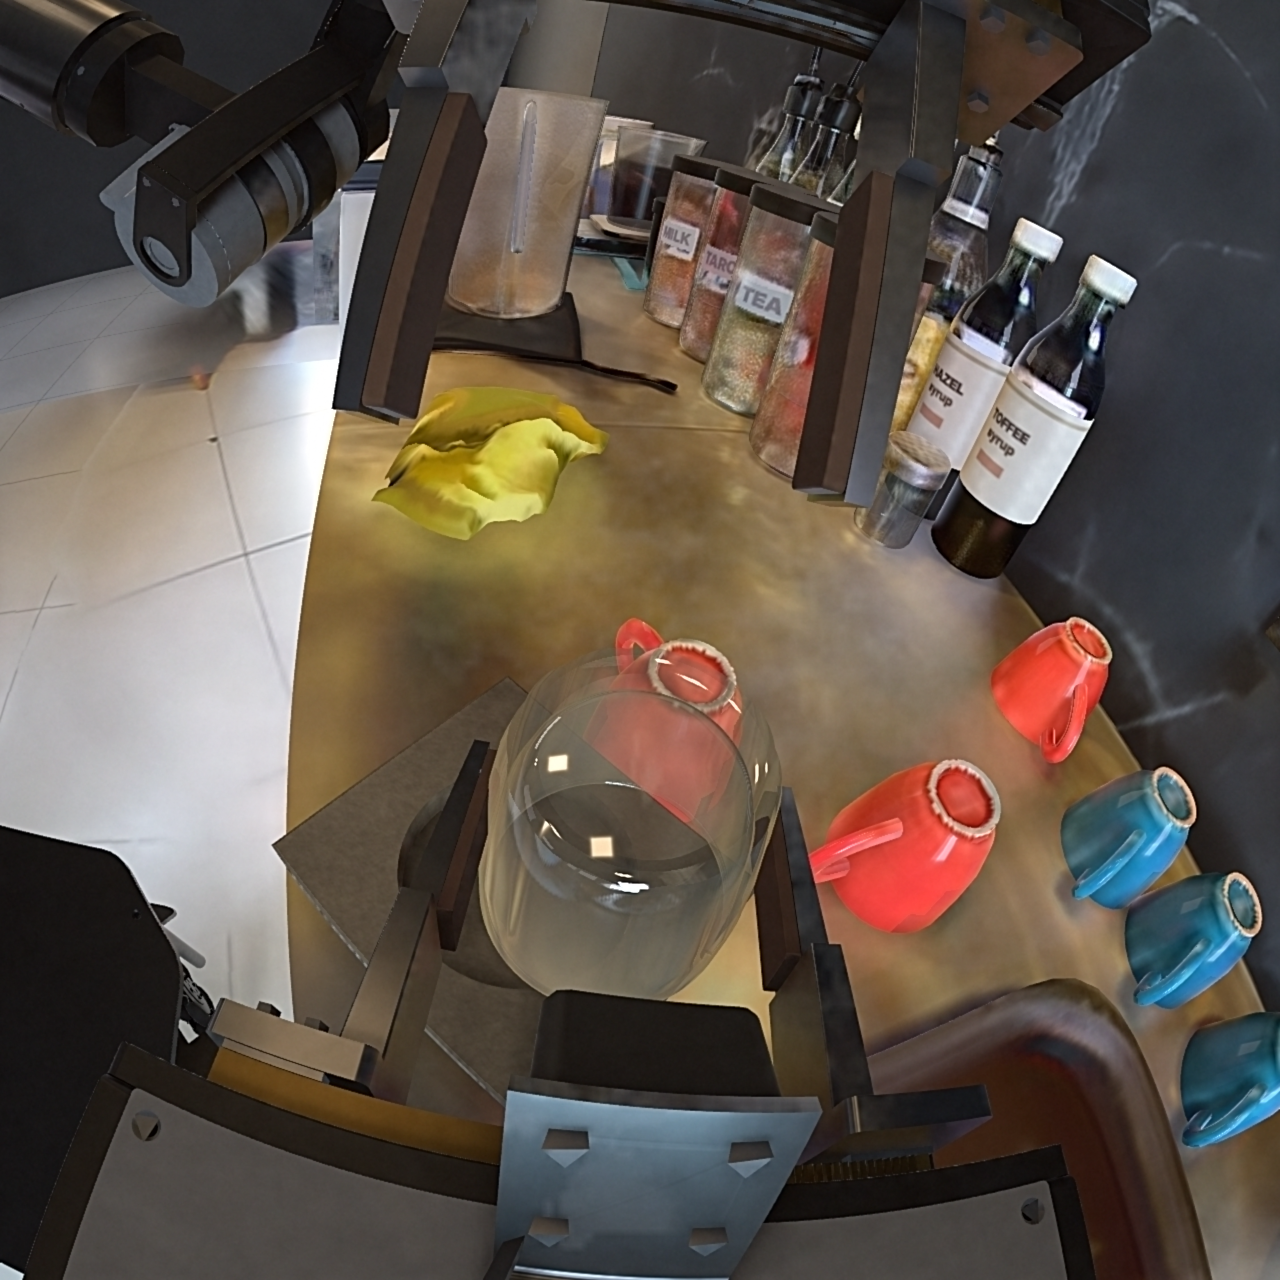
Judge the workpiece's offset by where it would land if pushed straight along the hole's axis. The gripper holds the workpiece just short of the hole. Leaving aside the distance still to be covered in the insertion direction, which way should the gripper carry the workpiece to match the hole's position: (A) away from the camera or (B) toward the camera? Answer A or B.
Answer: A
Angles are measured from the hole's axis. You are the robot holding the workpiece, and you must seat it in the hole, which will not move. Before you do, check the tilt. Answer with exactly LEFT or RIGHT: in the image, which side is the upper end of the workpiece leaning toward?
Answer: LEFT
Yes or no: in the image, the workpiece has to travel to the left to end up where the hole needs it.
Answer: Yes
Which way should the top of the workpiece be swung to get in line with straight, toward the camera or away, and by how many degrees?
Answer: Away from the camera, 3°
